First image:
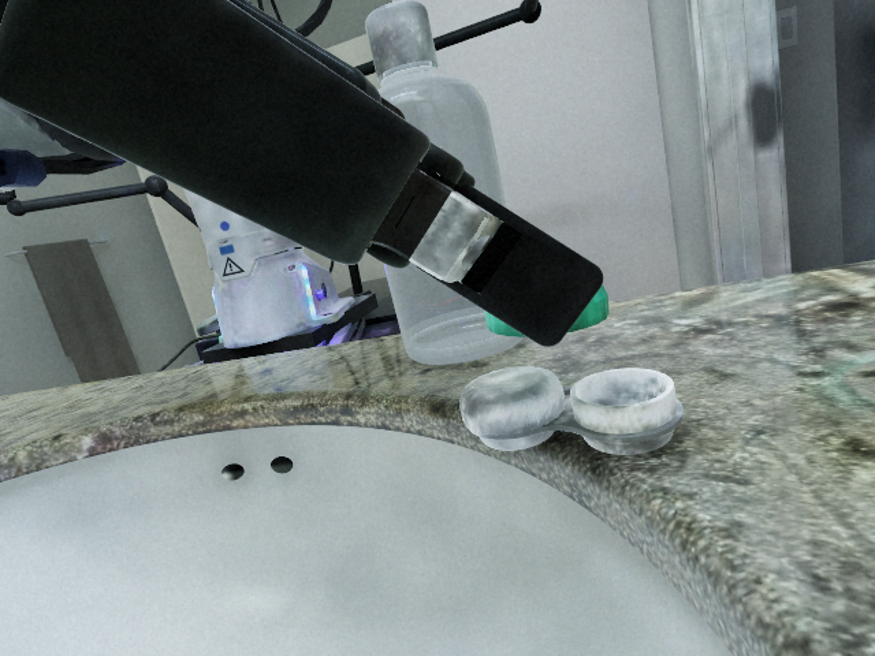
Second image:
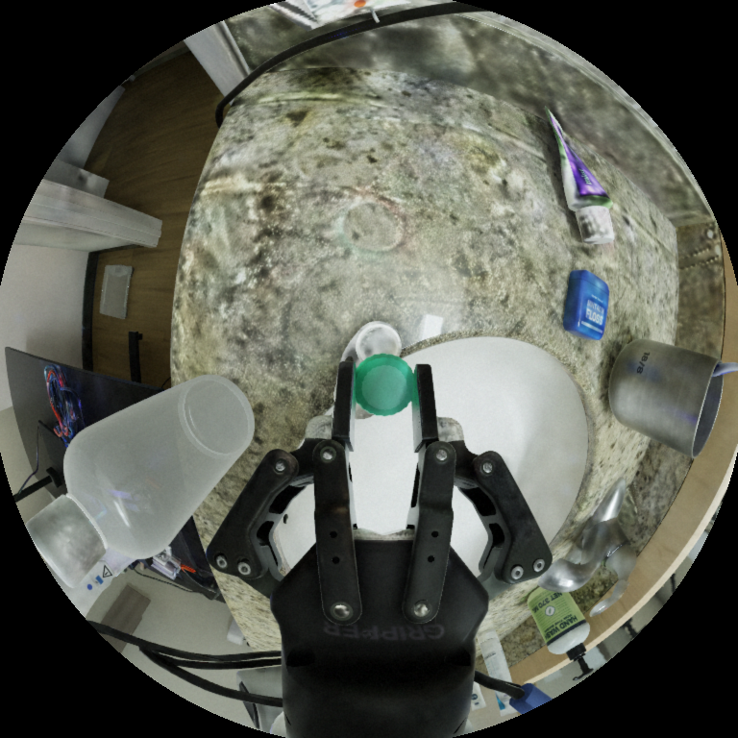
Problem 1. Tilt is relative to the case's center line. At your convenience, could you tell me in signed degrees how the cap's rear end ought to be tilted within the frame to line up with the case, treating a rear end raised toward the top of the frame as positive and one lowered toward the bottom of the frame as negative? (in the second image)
-3°
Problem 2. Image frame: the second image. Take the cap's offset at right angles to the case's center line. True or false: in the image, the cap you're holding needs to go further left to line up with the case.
True
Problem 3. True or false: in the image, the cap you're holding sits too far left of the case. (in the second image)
False
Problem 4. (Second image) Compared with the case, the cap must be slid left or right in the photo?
Left
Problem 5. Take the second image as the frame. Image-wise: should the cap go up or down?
Up
